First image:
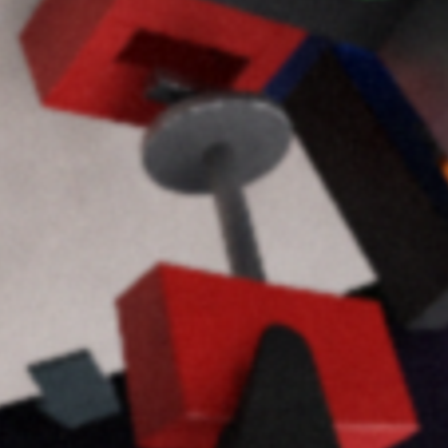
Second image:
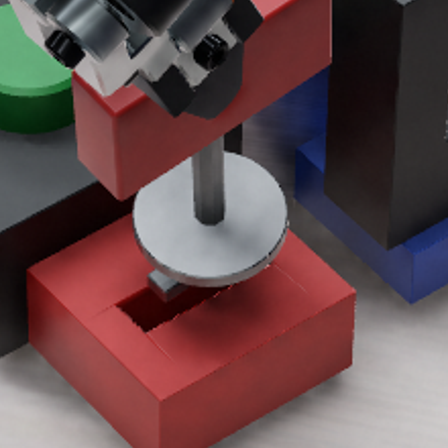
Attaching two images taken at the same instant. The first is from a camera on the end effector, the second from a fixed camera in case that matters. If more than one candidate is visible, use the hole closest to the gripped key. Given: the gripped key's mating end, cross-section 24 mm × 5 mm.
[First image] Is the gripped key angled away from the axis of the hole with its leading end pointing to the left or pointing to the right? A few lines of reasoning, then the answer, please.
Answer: Leading end at (202, 86)
30 mm back along its center line: (236, 224)
If it were straight, that would be at (267, 215)
The difference has a component of 32.4 px to the left
At about 6.27 px/mm, that's 32.4 / 6.27 = 5.2 mm
Its back end leans asin(5.2 / 30) = 10° that way, so its leading end points to the right
Final answer: Right
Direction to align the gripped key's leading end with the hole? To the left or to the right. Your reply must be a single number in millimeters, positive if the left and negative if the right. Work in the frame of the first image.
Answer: 0.3
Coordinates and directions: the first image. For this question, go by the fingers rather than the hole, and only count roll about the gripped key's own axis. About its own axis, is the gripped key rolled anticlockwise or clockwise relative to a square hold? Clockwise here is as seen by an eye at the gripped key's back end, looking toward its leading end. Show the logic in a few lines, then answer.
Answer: Across its leading end, its midline runs from (148, 68) to (252, 103)
Square in the fingers, that would run from (144, 72) to (256, 99)
So it's rolled about 6° clockwise
Final answer: Clockwise
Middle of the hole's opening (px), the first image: (186, 60)
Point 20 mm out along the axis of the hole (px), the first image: (227, 141)
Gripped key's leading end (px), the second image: (212, 262)
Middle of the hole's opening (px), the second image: (194, 283)
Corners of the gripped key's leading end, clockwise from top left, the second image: (149, 290), (257, 218), (274, 235), (165, 308)
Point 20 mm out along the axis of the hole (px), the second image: (195, 201)
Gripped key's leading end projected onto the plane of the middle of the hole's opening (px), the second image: (211, 281)
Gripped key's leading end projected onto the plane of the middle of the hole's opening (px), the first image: (193, 68)
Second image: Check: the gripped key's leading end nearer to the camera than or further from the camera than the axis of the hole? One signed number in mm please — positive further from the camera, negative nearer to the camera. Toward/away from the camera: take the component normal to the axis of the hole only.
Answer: 0.4
